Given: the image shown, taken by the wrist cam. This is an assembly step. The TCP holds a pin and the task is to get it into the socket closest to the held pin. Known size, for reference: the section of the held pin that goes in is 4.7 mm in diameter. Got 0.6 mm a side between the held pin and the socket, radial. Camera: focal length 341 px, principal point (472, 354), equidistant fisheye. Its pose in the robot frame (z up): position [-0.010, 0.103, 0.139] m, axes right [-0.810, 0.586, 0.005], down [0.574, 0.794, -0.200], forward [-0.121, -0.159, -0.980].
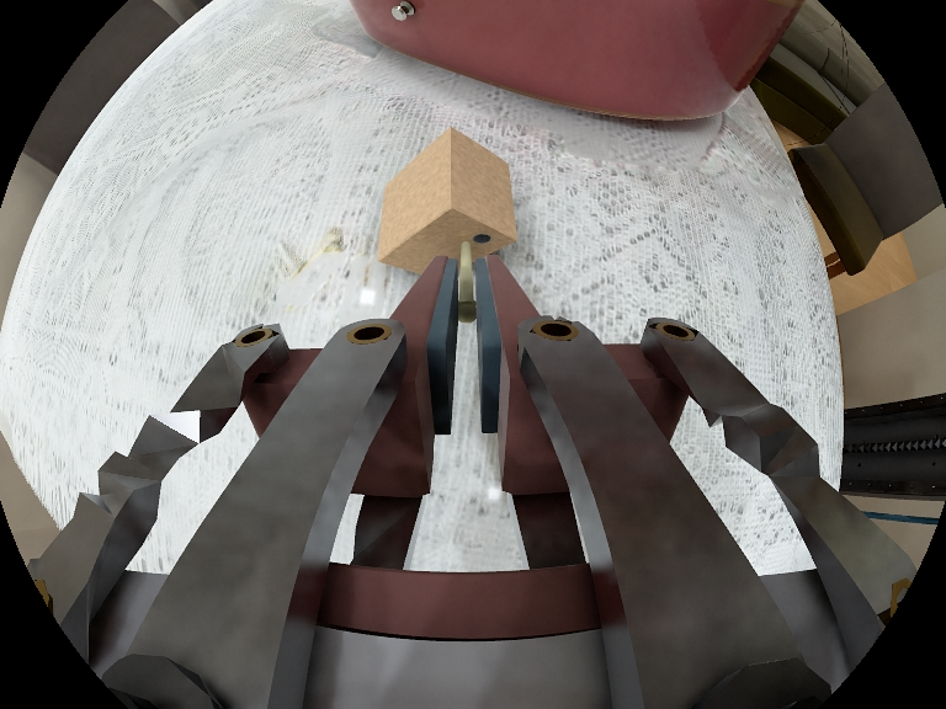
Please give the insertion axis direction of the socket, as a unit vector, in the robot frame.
[-0.56, -0.83, 0.00]
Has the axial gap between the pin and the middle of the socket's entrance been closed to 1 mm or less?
Yes
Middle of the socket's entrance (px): (482, 238)
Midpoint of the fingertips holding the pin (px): (467, 288)
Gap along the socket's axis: 0.2 mm
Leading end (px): (465, 243)
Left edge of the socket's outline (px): (473, 239)
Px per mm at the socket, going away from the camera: 1.4
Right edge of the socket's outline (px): (490, 238)
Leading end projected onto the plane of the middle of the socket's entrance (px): (465, 242)
